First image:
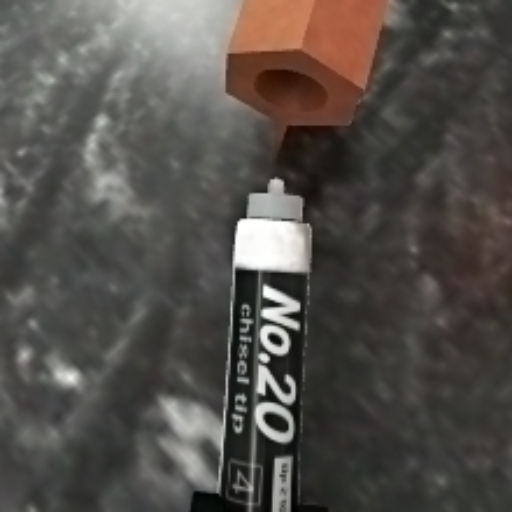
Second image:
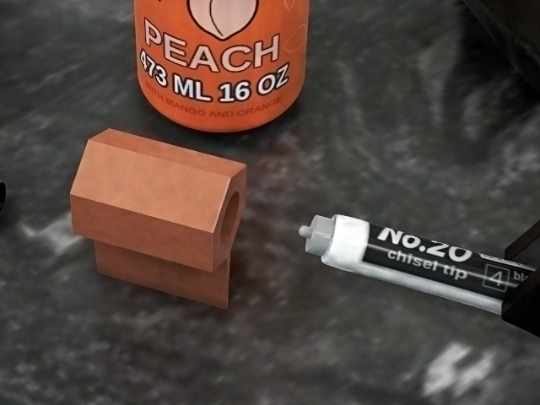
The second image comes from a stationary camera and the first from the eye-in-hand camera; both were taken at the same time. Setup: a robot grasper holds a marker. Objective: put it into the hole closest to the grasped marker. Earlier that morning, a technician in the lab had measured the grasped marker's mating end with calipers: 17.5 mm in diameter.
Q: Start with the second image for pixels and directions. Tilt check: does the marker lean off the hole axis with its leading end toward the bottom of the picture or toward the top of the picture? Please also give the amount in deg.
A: 0 deg
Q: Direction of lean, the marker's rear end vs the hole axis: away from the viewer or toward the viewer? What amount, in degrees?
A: 19 deg away
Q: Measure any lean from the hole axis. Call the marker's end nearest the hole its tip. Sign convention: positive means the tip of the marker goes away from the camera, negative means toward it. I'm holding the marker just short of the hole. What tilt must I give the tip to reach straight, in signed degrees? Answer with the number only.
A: 19
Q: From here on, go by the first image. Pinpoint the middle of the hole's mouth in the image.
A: x=290, y=91
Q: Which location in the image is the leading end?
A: x=276, y=178
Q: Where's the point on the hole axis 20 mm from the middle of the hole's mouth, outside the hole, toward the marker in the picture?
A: x=269, y=164
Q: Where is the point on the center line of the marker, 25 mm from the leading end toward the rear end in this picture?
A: x=270, y=287
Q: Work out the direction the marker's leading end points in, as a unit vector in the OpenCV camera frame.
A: [0.07, -0.99, 0.10]
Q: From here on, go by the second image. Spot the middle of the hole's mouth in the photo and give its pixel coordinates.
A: x=229, y=218
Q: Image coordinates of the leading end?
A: x=298, y=229
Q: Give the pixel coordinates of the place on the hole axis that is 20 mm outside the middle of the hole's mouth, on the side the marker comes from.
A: x=287, y=233
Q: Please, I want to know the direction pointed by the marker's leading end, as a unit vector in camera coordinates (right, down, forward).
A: [-0.95, -0.27, -0.14]
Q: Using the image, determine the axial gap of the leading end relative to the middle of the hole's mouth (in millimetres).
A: 23
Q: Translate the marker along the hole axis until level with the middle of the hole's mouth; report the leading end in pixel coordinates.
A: x=232, y=212
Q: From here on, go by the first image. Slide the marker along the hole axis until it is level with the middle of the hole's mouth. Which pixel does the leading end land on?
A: x=301, y=93
